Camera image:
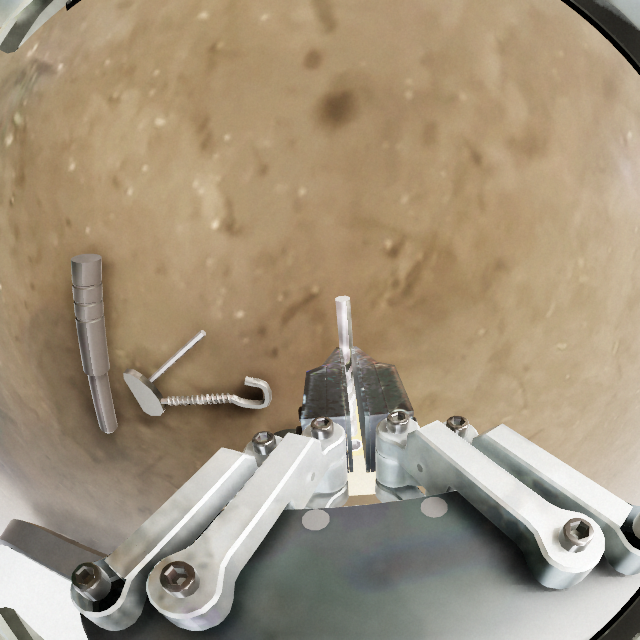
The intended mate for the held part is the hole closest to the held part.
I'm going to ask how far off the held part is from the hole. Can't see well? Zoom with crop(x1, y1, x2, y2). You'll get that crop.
crop(290, 390, 390, 490)
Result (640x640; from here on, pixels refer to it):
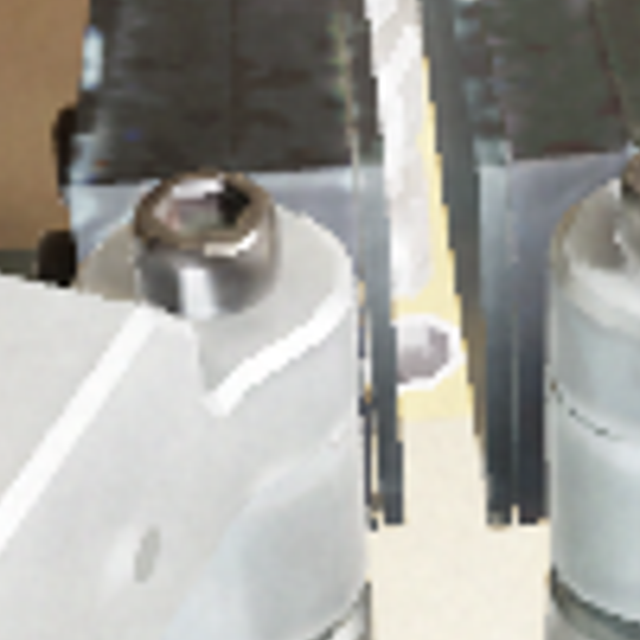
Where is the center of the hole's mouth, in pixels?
[410, 352]
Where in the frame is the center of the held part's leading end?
[396, 273]
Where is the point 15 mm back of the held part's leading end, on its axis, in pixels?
[387, 134]
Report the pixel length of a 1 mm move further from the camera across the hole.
8.5
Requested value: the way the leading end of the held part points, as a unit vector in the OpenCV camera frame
[0.10, 0.89, 0.44]
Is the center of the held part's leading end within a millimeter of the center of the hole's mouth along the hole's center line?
No
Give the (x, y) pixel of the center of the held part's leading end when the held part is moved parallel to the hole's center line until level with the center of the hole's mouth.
[416, 368]
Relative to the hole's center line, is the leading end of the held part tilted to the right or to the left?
Left
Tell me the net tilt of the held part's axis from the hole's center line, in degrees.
7
